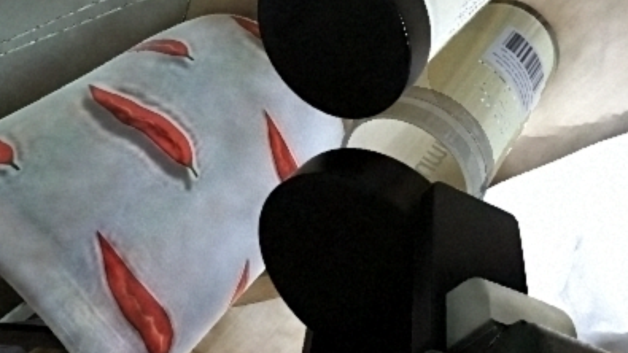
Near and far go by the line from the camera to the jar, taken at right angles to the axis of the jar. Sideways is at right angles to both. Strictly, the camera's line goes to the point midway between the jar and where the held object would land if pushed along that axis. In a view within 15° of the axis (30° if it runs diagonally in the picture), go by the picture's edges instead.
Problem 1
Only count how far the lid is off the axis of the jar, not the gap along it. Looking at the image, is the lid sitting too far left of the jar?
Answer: No
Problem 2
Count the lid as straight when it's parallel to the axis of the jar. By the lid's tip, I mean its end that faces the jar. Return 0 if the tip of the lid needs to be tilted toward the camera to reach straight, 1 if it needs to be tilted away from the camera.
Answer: 0
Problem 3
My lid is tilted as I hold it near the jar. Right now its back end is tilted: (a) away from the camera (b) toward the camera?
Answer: b
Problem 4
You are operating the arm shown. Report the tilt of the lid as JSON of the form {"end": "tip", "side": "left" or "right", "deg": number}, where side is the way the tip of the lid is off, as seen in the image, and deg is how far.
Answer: {"end": "tip", "side": "right", "deg": 3.5}
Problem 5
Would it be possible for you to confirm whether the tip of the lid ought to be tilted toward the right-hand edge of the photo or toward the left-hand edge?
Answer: It ought to be tilted toward the left-hand edge.
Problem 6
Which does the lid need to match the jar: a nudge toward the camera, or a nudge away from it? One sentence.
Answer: It needs a nudge away from the camera.
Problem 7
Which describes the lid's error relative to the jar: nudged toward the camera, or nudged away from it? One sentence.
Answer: It's nudged toward the camera.
